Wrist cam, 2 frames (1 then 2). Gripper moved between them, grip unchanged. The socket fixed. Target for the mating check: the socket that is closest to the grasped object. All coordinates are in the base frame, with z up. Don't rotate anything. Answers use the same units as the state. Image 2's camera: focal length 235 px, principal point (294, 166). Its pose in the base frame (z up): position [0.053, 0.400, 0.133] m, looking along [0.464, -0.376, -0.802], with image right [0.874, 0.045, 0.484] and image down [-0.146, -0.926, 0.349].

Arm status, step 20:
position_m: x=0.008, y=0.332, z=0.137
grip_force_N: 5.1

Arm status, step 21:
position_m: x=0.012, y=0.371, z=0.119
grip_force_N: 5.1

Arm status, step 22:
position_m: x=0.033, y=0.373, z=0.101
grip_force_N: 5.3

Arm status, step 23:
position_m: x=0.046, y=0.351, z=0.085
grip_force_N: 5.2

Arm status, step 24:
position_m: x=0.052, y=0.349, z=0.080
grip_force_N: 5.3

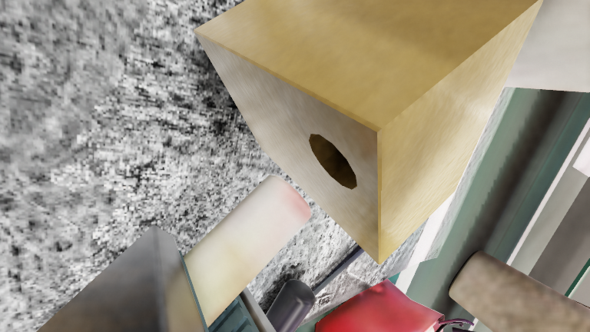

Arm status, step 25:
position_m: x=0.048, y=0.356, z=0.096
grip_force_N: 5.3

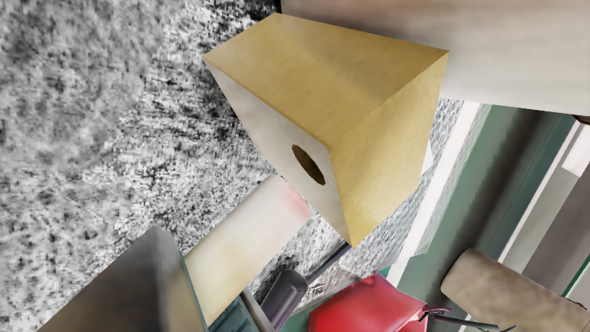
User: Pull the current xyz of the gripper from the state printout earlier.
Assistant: x=0.048, y=0.356, z=0.096
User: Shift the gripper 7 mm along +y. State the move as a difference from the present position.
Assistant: x=0.000, y=0.007, z=0.000
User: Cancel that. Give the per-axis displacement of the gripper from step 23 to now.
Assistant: x=0.002, y=0.005, z=0.011
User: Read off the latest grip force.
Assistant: 5.3 N
